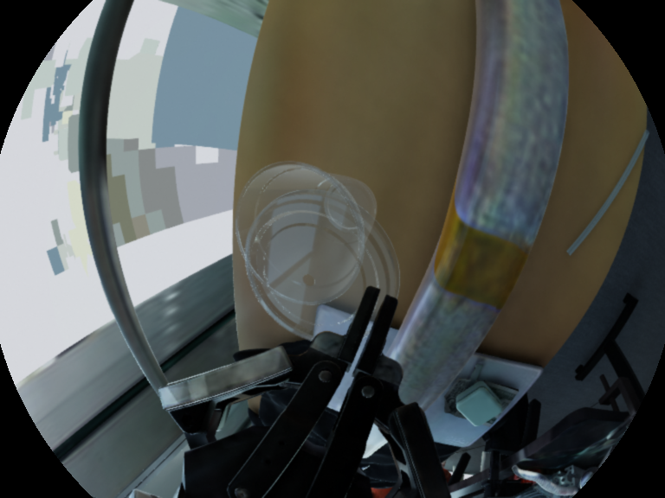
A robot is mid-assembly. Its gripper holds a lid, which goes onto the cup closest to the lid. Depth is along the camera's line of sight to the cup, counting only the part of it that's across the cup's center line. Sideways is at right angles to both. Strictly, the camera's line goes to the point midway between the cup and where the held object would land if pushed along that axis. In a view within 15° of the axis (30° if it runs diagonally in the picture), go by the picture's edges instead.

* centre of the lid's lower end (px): (314, 274)
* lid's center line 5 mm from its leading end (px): (311, 278)
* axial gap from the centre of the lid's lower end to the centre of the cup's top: 5.1 mm
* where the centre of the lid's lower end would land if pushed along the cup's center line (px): (318, 270)
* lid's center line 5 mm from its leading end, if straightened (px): (310, 278)
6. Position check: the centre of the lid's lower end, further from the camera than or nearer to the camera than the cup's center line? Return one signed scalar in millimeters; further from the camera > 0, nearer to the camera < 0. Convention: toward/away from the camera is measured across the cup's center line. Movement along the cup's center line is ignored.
-3.8
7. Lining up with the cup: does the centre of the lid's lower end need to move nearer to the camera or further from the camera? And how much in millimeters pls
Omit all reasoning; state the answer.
3.8 mm further
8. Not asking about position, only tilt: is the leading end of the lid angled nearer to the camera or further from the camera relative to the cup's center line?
further
